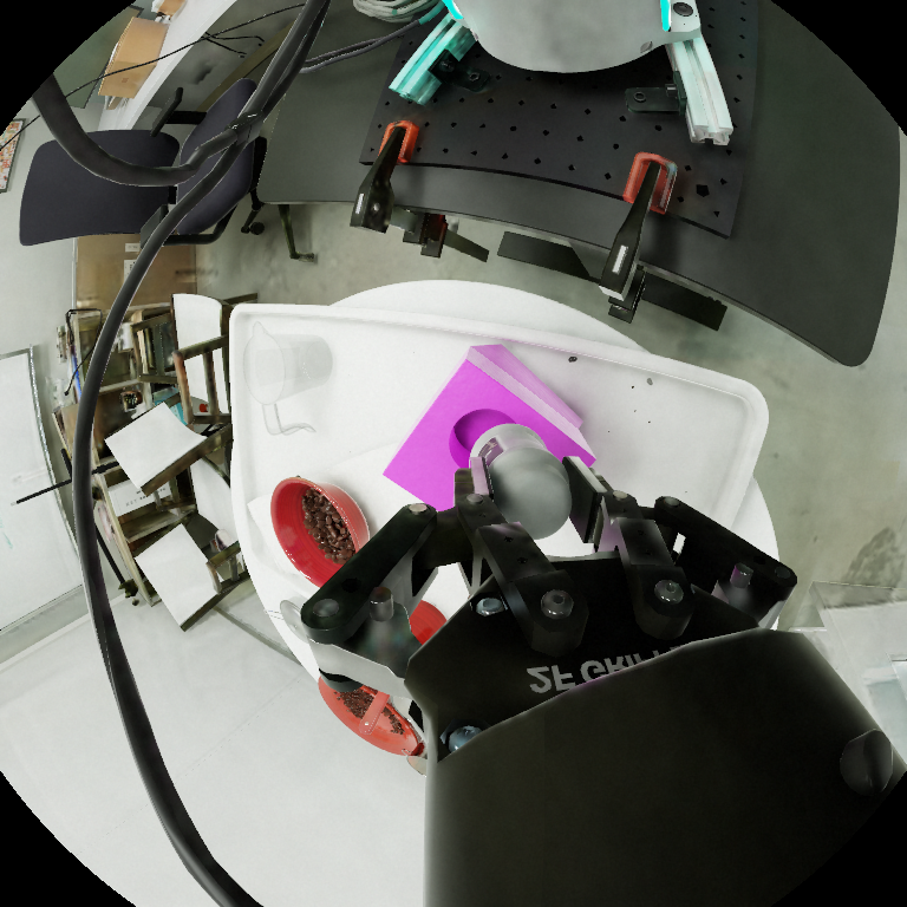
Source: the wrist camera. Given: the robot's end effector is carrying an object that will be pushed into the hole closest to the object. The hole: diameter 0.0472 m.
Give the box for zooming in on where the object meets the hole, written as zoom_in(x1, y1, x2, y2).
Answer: zoom_in(380, 350, 620, 590)
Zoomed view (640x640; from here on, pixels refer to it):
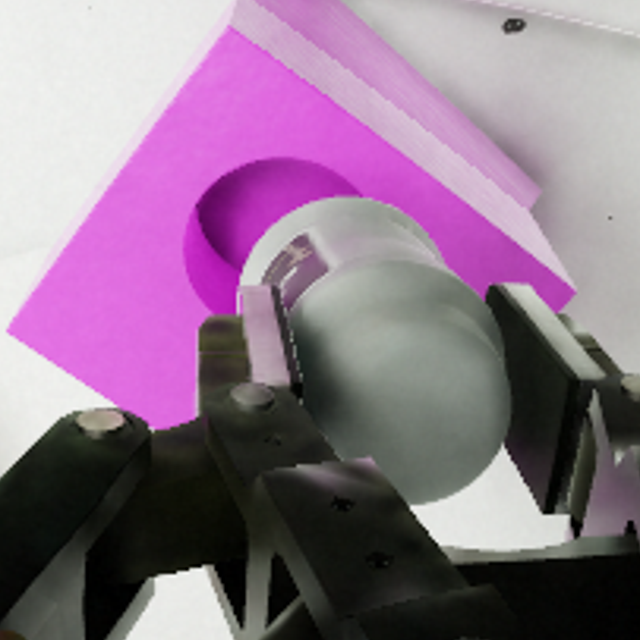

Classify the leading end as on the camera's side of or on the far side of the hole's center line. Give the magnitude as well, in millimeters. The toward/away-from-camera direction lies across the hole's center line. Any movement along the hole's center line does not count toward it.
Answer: camera's side, 2.6 mm

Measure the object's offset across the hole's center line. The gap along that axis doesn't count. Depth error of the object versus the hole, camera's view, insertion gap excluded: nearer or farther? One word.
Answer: nearer

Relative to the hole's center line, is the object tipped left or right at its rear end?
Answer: right

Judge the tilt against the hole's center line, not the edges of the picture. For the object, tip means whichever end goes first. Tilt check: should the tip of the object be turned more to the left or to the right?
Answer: right

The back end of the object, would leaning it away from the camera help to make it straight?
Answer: Yes

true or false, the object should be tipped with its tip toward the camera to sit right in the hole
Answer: true

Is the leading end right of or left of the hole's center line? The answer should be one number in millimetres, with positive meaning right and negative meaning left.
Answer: 13.1

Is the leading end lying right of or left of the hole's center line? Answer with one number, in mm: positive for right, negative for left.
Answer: 13.1
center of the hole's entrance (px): (282, 252)
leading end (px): (343, 301)
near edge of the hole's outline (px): (276, 157)
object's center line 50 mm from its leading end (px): (392, 377)
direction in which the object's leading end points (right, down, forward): [-0.01, -0.22, 0.98]
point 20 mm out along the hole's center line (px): (281, 286)
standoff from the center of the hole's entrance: 34.7 mm
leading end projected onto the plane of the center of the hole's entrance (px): (336, 239)
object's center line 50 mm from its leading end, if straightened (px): (357, 432)
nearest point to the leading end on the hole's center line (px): (280, 315)
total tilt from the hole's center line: 13 degrees
